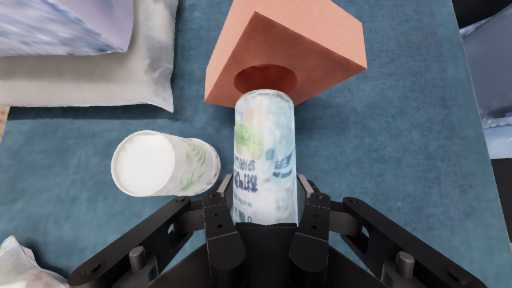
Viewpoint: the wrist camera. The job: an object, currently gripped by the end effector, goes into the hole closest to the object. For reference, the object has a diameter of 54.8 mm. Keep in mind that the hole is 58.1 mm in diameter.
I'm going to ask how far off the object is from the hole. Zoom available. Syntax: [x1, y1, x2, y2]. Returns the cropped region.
[160, 20, 400, 260]
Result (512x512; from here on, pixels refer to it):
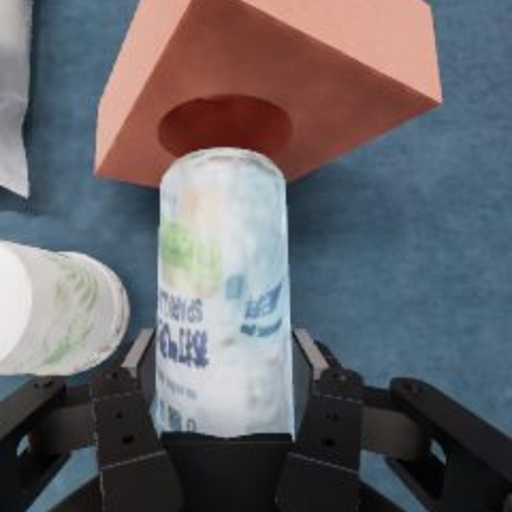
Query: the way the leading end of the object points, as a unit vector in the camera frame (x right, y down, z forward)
[0.00, -0.99, 0.17]
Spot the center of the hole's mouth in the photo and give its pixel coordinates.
(224, 137)
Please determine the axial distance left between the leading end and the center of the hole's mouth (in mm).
12.6
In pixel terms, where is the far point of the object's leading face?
(222, 192)
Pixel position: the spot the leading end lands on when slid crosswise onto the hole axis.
(224, 164)
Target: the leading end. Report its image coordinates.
(222, 173)
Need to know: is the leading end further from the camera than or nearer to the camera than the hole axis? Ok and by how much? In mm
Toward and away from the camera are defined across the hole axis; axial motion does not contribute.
8.7 mm further
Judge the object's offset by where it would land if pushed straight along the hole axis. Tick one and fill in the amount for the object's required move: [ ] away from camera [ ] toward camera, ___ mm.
Toward camera, 8.7 mm
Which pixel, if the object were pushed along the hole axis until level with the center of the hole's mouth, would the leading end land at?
(222, 147)
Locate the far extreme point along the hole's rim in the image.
(224, 166)
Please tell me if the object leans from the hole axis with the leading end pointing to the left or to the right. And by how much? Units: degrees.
0.1° right
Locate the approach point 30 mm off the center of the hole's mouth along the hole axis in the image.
(225, 203)
